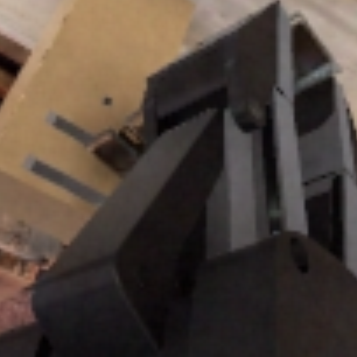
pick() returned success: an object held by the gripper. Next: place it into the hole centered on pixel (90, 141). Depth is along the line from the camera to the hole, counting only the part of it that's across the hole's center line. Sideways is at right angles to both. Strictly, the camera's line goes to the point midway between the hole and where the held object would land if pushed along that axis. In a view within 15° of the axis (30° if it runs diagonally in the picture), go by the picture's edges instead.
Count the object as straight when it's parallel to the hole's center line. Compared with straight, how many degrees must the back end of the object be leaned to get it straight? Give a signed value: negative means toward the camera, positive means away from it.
-23°
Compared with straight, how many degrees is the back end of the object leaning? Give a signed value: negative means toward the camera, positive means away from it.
+23°
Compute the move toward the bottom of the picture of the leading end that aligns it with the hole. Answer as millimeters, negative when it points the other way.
-11.6
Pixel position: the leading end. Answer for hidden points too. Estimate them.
(112, 168)
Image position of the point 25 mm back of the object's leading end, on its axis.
(171, 133)
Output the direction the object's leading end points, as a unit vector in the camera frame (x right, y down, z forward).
[-0.82, 0.49, 0.29]
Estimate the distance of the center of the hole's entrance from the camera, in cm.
20.3 cm
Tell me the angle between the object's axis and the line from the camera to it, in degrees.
58
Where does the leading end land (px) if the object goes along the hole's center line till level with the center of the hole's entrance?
(106, 171)
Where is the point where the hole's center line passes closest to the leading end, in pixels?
(95, 137)
